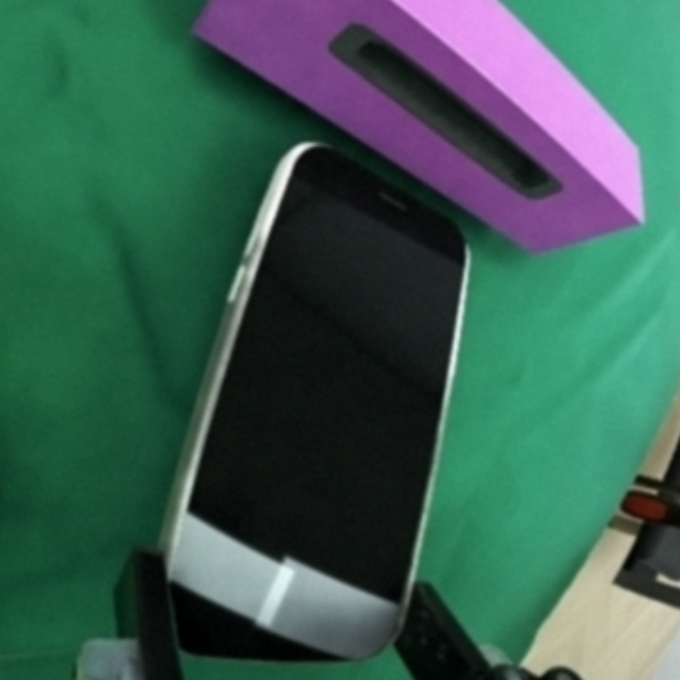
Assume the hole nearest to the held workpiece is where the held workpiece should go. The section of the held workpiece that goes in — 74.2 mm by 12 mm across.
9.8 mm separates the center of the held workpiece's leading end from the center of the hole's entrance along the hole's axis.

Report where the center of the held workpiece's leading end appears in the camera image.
(387, 188)

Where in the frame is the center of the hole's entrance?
(459, 125)

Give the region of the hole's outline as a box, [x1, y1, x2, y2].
[351, 42, 546, 189]

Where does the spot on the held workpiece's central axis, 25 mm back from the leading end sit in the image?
(370, 255)

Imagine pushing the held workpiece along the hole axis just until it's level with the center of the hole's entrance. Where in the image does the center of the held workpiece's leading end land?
(393, 164)

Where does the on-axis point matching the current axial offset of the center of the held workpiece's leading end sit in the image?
(455, 151)

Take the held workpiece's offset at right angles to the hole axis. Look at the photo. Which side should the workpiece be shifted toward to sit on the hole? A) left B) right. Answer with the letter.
B

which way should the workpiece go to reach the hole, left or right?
right

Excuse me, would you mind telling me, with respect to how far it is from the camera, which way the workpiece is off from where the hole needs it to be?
Too far from the camera

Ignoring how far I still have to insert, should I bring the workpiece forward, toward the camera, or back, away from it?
I should bring it forward.

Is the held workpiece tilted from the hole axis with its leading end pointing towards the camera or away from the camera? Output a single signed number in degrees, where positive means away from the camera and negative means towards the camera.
0

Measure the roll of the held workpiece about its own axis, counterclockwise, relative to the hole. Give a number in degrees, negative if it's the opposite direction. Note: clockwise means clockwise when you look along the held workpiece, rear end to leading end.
+1
